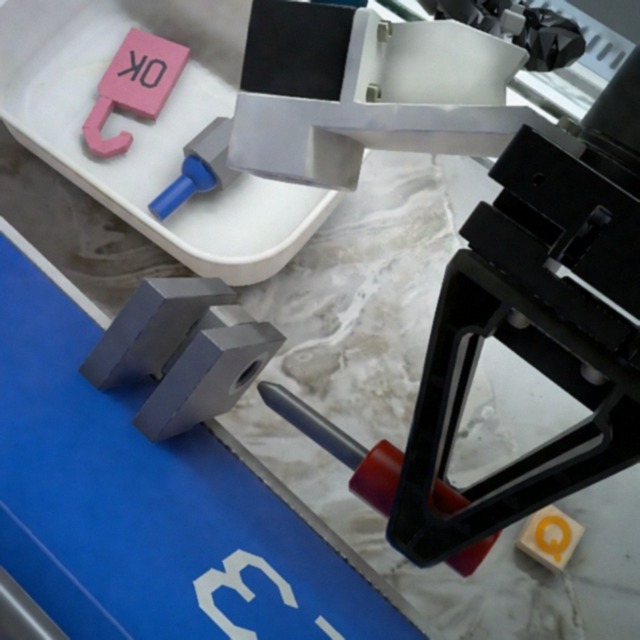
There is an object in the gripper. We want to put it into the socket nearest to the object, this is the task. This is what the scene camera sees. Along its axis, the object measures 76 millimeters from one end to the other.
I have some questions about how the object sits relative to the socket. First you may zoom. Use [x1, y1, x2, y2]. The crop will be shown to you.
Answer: [210, 360, 330, 480]
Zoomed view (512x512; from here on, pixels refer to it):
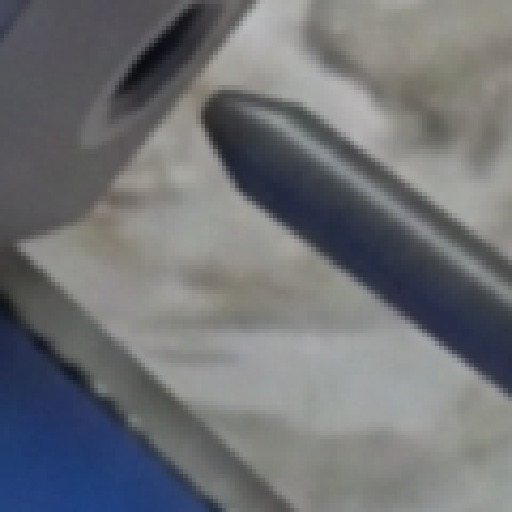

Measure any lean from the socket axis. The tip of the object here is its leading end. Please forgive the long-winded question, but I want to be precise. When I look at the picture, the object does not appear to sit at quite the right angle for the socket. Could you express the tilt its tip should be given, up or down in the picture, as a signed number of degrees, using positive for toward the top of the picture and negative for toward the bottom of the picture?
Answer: +6°

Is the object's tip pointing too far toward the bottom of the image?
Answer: Yes

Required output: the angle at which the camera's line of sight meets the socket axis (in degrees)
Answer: 77

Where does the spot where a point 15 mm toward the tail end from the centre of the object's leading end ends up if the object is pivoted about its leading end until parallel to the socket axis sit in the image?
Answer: x=376, y=257

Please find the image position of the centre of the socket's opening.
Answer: x=164, y=57

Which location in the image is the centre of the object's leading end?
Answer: x=210, y=103

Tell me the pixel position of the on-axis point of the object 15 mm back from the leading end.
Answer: x=390, y=238

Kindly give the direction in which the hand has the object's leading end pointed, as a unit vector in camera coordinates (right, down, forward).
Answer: [-0.79, -0.57, 0.23]

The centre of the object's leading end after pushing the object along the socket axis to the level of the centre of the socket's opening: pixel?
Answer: x=160, y=57

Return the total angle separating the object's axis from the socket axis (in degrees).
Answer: 6
